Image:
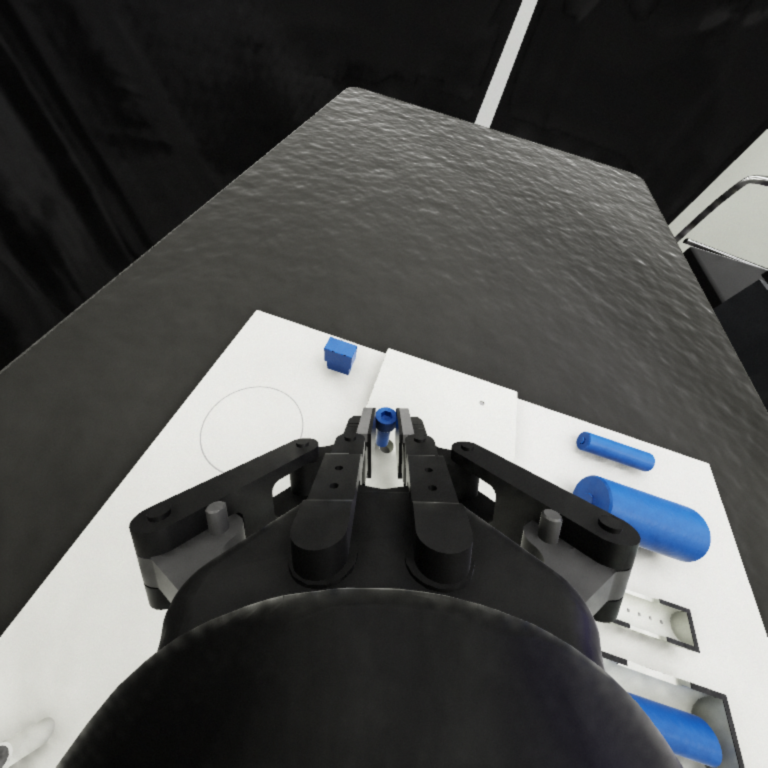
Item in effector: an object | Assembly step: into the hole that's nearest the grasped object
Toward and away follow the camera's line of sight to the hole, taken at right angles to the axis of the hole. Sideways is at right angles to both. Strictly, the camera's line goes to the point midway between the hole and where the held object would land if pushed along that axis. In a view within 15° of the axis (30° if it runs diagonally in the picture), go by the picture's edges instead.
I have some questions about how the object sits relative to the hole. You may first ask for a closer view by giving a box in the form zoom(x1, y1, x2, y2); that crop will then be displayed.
zoom(330, 400, 430, 500)
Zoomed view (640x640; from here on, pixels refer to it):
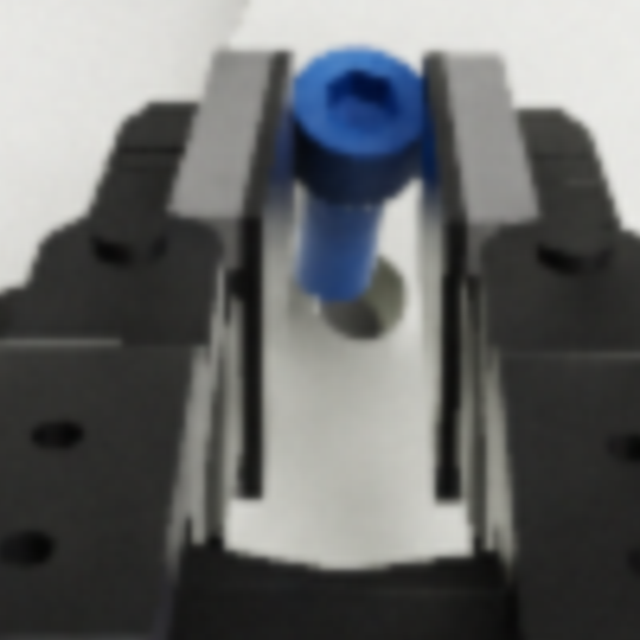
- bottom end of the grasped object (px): (332, 271)
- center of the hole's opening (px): (361, 294)
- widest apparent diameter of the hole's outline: 91 px
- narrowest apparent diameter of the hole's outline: 84 px
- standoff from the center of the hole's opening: 2 mm
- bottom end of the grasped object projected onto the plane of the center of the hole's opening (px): (328, 279)
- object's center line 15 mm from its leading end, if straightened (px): (357, 215)
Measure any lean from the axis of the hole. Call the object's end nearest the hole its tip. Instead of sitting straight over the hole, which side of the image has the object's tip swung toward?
Right
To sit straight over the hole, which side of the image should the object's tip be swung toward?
Left
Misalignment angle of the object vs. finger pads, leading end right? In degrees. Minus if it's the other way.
-5
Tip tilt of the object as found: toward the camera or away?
As found, the tip is tilted 11° toward the camera.
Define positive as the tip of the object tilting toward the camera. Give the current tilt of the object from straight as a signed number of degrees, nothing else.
11
